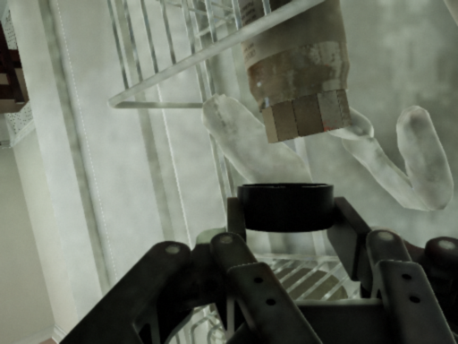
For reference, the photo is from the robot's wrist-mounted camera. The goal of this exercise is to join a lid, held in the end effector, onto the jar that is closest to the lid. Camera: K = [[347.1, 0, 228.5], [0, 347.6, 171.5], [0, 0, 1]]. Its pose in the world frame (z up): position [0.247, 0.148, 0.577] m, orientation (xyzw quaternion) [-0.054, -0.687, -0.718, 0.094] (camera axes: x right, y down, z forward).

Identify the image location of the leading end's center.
(284, 184)
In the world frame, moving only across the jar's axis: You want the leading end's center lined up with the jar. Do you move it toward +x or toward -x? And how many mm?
16.2 mm -x
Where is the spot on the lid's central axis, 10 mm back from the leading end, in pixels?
(284, 206)
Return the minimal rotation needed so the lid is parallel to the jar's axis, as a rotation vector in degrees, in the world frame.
[-2, -11, 0]
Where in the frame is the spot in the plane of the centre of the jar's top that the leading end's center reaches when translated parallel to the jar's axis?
(275, 142)
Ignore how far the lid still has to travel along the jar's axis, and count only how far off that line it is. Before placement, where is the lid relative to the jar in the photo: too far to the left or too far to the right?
It's too far to the left.
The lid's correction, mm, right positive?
15.8 mm
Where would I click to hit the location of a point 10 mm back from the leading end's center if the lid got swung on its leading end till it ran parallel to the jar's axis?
(288, 205)
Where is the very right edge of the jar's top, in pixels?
(352, 126)
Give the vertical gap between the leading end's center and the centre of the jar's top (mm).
20.3
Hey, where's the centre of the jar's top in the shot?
(309, 135)
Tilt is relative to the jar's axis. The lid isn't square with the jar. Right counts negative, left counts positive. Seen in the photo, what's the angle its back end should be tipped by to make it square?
-10.4°
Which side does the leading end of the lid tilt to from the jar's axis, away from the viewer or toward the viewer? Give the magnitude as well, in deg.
4.6° away
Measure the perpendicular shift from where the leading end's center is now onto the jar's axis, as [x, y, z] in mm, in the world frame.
[-16.2, -0.2, 0.0]
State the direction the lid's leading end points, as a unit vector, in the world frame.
[-0.19, 0.03, -0.98]
